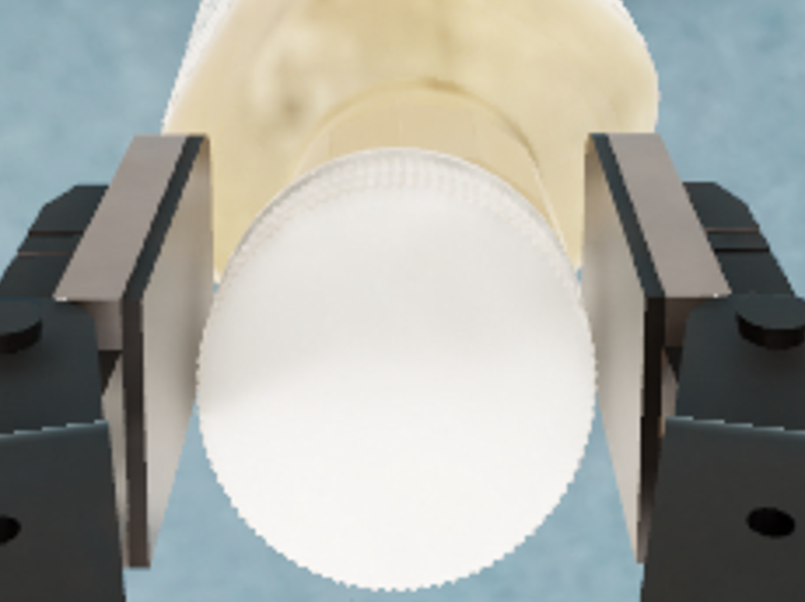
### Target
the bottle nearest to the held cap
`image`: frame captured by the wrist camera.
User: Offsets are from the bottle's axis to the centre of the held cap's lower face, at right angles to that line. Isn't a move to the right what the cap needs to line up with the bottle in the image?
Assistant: Yes
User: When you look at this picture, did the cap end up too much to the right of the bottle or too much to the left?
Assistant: left
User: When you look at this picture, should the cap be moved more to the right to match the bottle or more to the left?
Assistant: right
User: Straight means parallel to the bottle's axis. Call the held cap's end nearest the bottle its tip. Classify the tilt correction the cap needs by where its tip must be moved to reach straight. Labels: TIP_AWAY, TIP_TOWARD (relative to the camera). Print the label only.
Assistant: TIP_TOWARD
